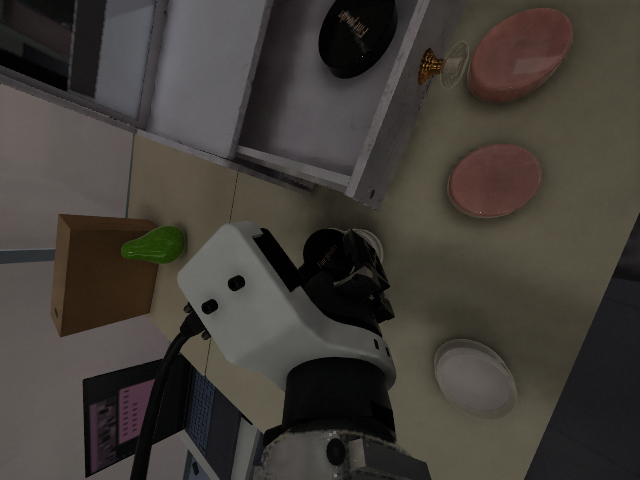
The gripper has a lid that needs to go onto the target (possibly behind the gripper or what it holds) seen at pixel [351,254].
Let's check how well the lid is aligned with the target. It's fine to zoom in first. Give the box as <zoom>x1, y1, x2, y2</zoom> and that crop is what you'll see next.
<zoom>290, 190, 420, 320</zoom>
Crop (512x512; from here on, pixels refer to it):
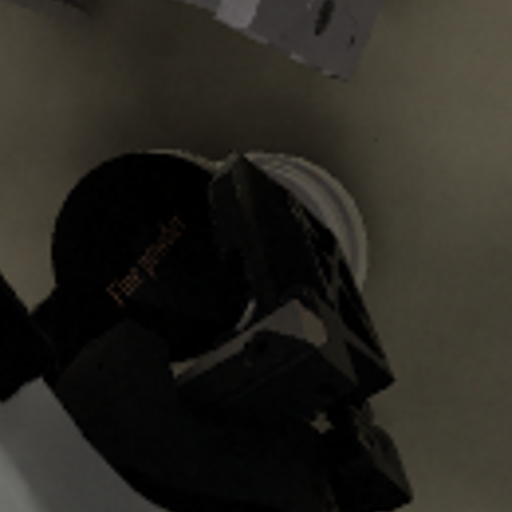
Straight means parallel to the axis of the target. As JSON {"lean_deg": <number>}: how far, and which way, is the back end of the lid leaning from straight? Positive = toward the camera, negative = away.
{"lean_deg": 6}
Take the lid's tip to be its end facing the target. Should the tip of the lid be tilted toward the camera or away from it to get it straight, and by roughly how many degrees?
Toward the camera, 6°
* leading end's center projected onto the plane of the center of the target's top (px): [172, 250]
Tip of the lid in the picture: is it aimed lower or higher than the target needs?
higher
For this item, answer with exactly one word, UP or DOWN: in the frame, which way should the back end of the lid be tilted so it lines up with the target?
UP
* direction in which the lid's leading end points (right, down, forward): [0.36, -0.10, 0.93]
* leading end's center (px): [162, 252]
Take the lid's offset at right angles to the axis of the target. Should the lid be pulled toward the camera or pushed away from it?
pulled
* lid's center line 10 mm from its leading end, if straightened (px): [145, 255]
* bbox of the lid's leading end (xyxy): [69, 149, 265, 351]
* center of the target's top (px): [243, 255]
